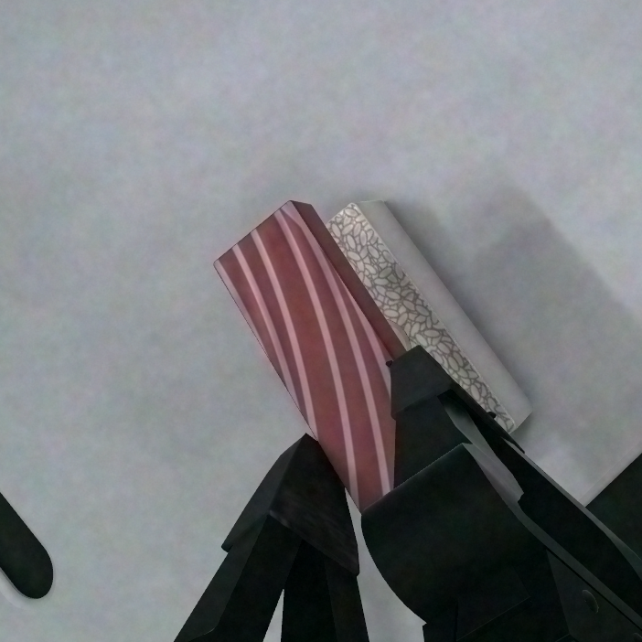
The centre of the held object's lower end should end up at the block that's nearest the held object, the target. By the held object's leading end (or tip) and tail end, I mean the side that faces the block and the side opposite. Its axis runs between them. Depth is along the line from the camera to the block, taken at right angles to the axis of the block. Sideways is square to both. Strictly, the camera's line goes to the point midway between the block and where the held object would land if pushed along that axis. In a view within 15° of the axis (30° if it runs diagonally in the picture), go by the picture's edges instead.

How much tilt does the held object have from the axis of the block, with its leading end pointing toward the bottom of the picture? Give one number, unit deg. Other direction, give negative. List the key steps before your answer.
Leading end at (358, 371)
10 mm back along its center line: (337, 374)
If it were straight, that would be at (340, 381)
The difference has a component of 7.4 px toward the top of the picture
At about 4.87 px/mm, that's 7.4 / 4.87 = 1.5 mm
Its tail end leans asin(1.5 / 10) = 9° that way, so its leading end points toward the bottom of the picture
So: 9
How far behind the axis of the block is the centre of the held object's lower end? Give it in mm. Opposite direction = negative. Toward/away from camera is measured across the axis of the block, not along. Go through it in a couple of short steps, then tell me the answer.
Leading end at (358, 371), block at (380, 349)
Gap along the axis ≈ 39.1 mm
Pushed straight on, it lands at (415, 341)
Its miss has a component of 35.2 px toward the viewer
Scale that way ≈ 3.62 px/mm
Offset = 35.2 / 3.62 = 9.7 mm
So: -9.7
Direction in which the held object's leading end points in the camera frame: [0.45, 0.10, 0.89]
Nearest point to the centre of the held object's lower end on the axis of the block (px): (318, 381)
